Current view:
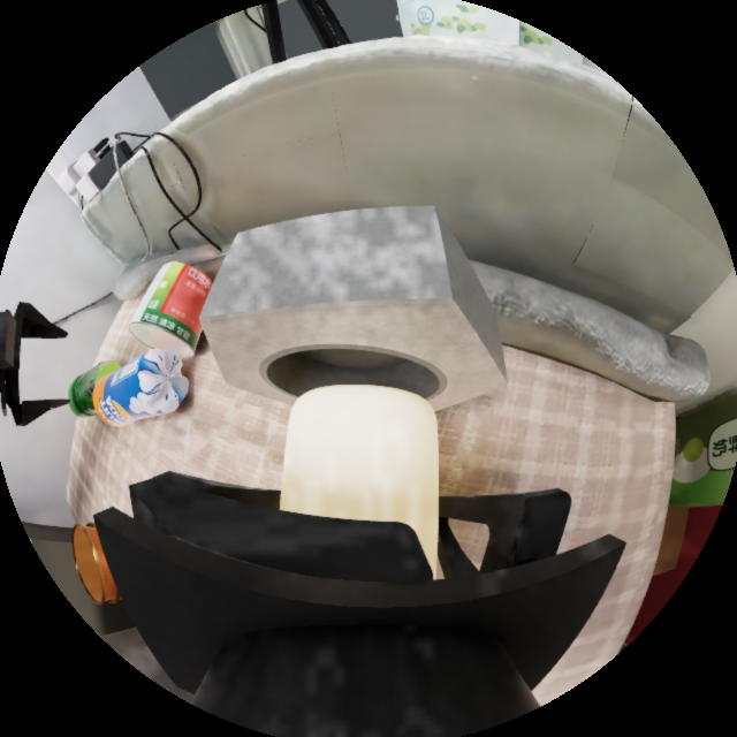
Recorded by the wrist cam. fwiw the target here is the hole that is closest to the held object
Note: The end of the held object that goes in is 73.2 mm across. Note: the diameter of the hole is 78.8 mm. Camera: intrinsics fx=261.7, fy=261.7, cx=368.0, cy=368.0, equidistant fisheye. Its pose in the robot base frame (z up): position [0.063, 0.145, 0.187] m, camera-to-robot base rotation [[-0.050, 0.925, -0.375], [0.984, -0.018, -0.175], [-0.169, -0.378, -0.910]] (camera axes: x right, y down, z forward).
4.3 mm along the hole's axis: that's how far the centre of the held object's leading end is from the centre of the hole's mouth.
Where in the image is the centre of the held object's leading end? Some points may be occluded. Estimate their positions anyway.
(364, 405)
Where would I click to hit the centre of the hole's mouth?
(352, 387)
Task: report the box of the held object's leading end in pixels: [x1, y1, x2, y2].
[300, 381, 428, 419]
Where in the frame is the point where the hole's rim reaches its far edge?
(352, 407)
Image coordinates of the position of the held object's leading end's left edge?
(301, 400)
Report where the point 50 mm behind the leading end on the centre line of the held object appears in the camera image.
(359, 504)
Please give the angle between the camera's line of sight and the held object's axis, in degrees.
74°
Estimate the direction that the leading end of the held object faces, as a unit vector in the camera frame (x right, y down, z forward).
[0.04, -0.91, 0.41]
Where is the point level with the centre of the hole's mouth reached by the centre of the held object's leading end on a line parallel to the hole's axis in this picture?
(364, 396)
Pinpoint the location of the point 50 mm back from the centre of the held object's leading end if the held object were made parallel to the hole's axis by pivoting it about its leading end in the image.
(358, 504)
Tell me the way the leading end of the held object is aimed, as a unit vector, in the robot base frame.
[-1.00, -0.01, -0.03]
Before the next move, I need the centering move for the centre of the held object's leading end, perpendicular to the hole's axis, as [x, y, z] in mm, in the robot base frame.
[0.0, -2.7, 16.3]
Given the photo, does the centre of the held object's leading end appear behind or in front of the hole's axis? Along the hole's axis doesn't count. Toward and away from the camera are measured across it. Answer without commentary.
Behind
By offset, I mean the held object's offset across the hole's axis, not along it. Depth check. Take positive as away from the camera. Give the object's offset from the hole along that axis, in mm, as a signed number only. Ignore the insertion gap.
+15.3
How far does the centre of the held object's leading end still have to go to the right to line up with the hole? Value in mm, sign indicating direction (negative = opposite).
-6.2
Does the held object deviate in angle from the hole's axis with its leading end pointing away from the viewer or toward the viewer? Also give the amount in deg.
Away, 2°
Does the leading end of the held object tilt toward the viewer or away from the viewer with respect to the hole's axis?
Away
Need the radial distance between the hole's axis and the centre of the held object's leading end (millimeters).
16.5 mm
